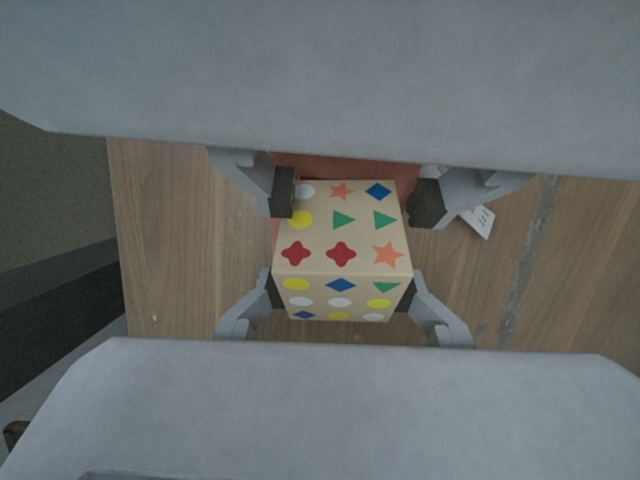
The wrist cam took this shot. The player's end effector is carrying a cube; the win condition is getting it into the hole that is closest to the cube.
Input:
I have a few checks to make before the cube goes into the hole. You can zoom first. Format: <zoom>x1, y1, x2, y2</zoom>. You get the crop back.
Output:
<zoom>160, 100, 440, 380</zoom>
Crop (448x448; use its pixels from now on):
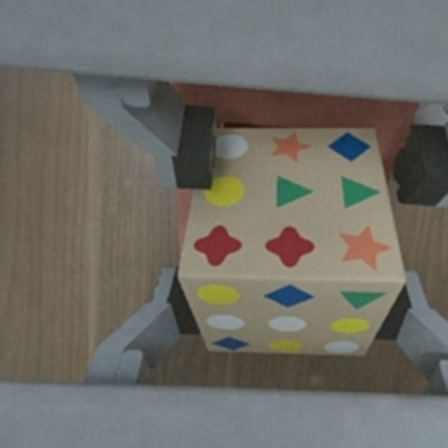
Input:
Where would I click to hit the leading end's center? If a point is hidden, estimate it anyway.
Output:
[286, 184]
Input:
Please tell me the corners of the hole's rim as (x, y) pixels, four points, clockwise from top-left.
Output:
[221, 121], [374, 134], [338, 243], [216, 235]
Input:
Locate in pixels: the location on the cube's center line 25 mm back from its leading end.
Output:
[286, 237]
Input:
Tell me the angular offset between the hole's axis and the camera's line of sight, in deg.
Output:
37°
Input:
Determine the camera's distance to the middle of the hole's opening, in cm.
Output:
16.7 cm
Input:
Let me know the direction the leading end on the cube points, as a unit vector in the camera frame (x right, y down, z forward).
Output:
[0.05, -0.80, 0.59]
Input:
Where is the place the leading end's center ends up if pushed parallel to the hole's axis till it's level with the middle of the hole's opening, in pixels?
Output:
[285, 169]
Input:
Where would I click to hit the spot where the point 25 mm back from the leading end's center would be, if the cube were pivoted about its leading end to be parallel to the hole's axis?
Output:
[291, 227]
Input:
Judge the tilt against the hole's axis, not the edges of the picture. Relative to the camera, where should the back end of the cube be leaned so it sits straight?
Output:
Toward the camera
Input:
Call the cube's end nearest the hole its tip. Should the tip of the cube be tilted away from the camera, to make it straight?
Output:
Yes
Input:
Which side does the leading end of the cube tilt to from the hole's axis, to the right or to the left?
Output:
right
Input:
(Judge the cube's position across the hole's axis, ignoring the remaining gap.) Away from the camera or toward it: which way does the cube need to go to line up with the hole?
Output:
away
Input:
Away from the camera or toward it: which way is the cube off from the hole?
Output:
toward
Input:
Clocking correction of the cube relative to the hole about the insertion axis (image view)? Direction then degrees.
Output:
CW 8 deg
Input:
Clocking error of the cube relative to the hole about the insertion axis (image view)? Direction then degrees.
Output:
CCW 8 deg
